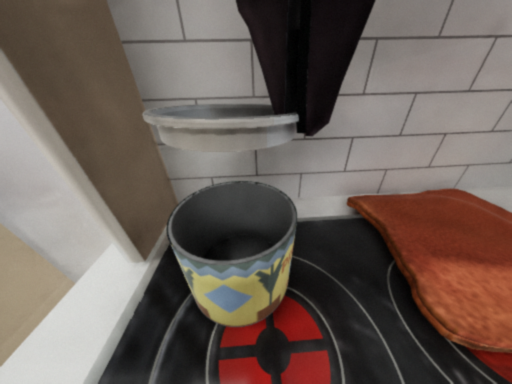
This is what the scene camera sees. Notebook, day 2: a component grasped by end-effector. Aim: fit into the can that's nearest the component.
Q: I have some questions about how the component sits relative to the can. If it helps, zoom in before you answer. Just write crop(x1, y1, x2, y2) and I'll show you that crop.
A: crop(100, 100, 350, 350)
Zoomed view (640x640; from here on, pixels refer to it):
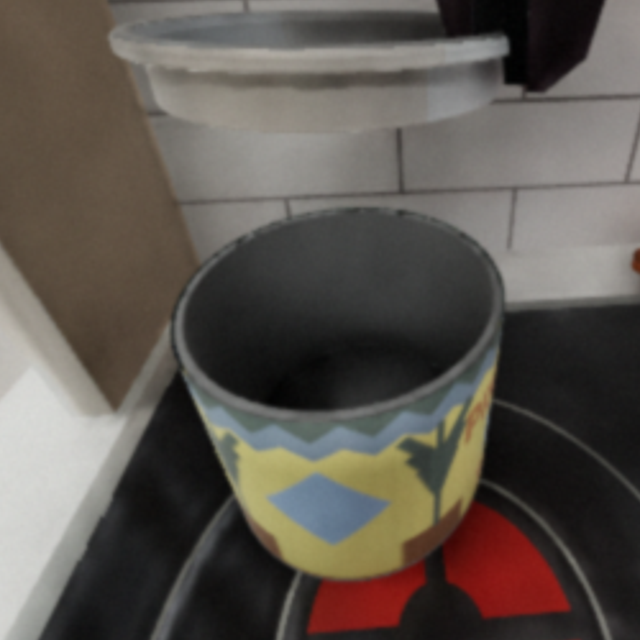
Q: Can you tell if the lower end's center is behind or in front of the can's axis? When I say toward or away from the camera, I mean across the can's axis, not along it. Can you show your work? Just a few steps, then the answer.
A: Lower end at (336, 83), can at (343, 279)
Gap along the axis ≈ 35.1 mm
Pushed straight in, it lands at (352, 246)
Its miss has a component of 32.1 px away from the viewer
Scale that way ≈ 2.67 px/mm
Offset = 32.1 / 2.67 = 12.0 mm
=> Behind
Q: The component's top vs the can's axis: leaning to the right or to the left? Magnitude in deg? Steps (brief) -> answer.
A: Lower end at (336, 83)
10 mm back along its center line: (331, 21)
If it were straight, that would be at (330, 21)
The difference has a component of 1.2 px to the right
At about 6.0 px/mm, that's 1.2 / 6.0 = 0.2 mm
Its top leans asin(0.2 / 10) = 1° that way, so its lower end points to the left
=> 1° right
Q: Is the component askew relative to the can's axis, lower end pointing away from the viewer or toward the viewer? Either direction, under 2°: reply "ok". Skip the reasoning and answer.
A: ok
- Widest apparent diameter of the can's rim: 311 px
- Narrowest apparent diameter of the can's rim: 195 px
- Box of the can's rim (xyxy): [184, 211, 492, 408]
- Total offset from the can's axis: 12.3 mm
